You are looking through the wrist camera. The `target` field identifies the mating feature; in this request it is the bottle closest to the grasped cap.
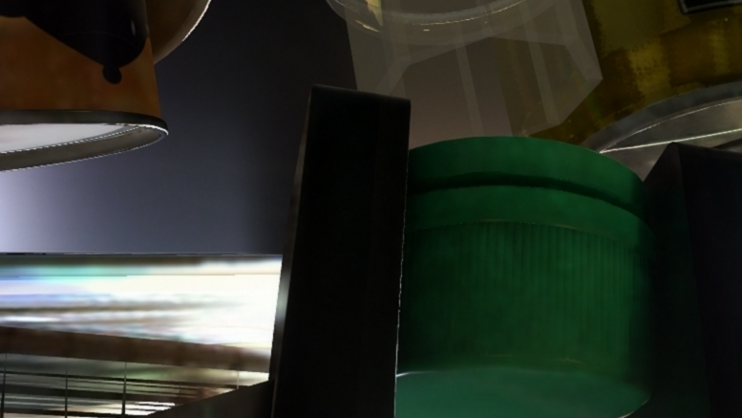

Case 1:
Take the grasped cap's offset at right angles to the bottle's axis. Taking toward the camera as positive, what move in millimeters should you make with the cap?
5.5 mm
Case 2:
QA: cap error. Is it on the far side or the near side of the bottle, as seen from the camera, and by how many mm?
Far side, 5.5 mm
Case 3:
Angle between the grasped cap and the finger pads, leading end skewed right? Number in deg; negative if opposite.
0
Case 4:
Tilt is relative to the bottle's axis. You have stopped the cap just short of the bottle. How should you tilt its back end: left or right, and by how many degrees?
Right, 12°
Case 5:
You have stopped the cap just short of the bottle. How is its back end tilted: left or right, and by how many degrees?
Left, 12°
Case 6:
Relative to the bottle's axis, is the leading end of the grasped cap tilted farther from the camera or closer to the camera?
Farther
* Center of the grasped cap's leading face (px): (506, 200)
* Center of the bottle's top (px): (484, 95)
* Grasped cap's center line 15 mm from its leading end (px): (502, 366)
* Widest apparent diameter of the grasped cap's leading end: 286 px
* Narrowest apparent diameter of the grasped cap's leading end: 118 px
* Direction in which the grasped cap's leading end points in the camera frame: [-0.01, -0.91, 0.42]
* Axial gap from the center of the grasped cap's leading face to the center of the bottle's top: 7.8 mm
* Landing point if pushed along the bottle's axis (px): (490, 124)
